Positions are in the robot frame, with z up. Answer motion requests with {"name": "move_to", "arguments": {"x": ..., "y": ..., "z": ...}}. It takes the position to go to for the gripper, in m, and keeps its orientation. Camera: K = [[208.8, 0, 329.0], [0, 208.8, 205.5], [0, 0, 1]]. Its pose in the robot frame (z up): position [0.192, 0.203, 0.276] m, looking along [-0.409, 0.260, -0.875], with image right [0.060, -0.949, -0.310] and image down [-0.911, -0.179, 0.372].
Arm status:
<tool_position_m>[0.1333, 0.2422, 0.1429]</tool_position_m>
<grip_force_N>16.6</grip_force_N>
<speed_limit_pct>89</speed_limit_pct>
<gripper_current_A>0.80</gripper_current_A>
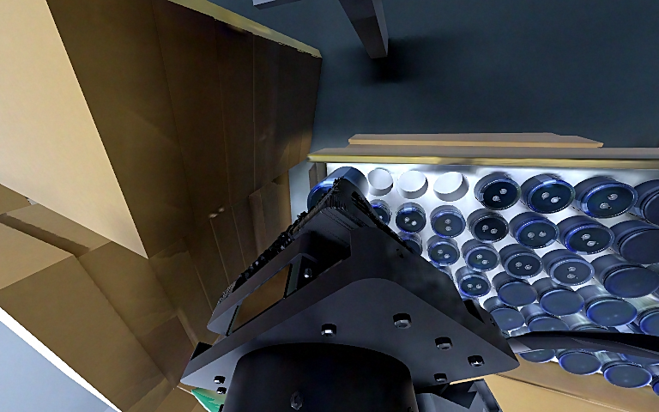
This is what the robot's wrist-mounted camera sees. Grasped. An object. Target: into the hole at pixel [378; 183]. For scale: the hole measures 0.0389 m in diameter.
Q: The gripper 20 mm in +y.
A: {"name": "move_to", "arguments": {"x": 0.1333, "y": 0.2622, "z": 0.1429}}
